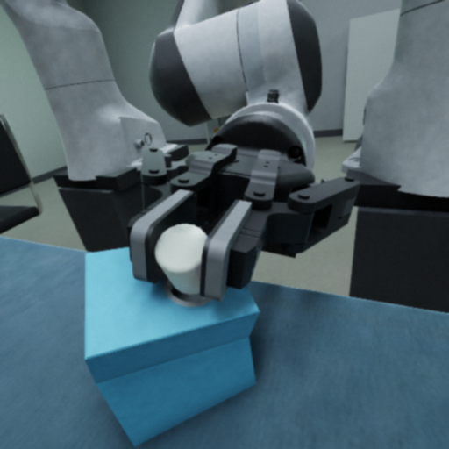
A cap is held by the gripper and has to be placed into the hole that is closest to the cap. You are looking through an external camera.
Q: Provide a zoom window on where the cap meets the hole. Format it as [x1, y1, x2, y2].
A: [140, 200, 280, 340]
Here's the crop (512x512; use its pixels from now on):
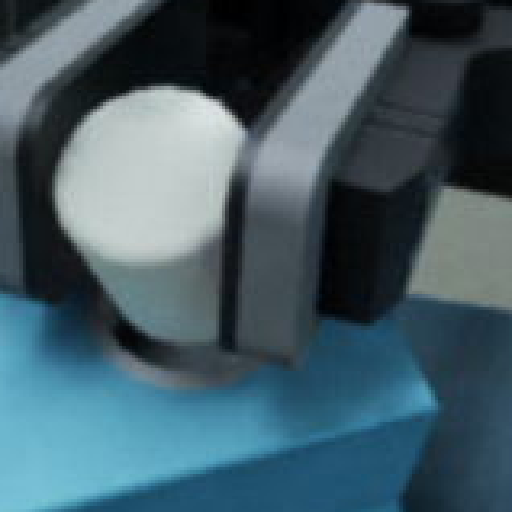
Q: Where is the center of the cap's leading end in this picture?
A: (194, 265)
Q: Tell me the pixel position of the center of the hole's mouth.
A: (188, 297)
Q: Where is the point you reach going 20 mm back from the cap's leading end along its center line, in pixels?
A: (154, 176)
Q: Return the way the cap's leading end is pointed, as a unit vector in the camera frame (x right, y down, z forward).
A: [0.08, 0.54, 0.84]
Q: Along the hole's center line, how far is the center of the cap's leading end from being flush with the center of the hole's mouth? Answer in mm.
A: 5.1 mm
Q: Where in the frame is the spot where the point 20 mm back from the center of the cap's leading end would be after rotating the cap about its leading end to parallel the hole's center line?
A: (210, 126)
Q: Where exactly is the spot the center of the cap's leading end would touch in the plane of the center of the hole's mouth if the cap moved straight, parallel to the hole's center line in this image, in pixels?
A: (191, 295)
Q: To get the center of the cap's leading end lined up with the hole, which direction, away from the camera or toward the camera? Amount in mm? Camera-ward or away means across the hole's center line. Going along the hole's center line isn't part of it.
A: toward, 0.3 mm
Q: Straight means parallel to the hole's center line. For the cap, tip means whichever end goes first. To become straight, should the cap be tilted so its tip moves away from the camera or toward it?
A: It should be tilted so its tip moves toward the camera.
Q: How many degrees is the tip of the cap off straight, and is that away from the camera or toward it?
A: 17°, away from the camera
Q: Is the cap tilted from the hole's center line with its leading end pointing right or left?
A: right
